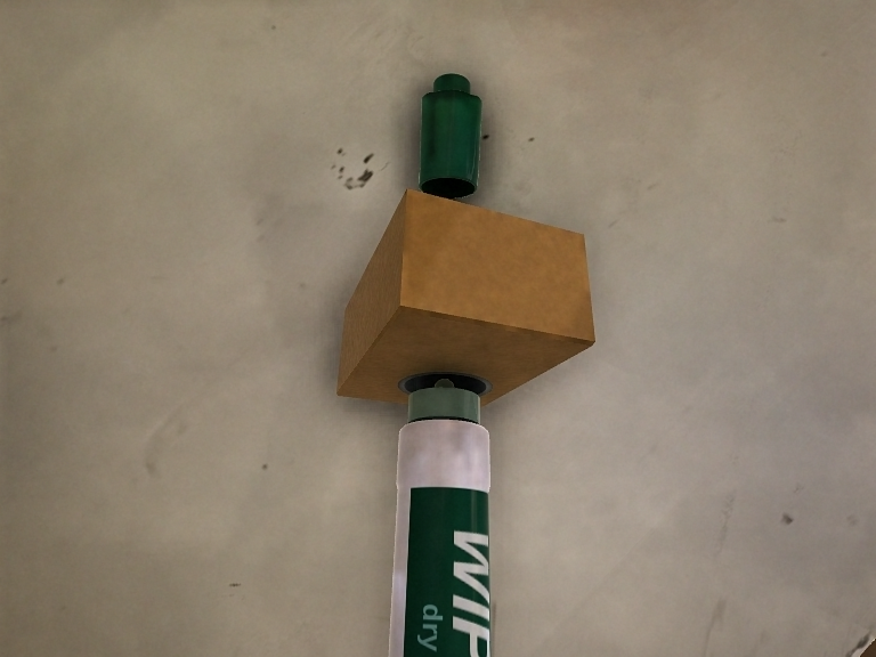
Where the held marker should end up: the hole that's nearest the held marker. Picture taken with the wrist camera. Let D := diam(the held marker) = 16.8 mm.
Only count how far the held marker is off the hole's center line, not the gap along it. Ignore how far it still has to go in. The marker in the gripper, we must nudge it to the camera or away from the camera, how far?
Away from the camera, 9 mm.
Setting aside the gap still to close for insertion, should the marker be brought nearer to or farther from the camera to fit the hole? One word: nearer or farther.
farther
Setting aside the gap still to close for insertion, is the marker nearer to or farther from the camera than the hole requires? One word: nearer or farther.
nearer
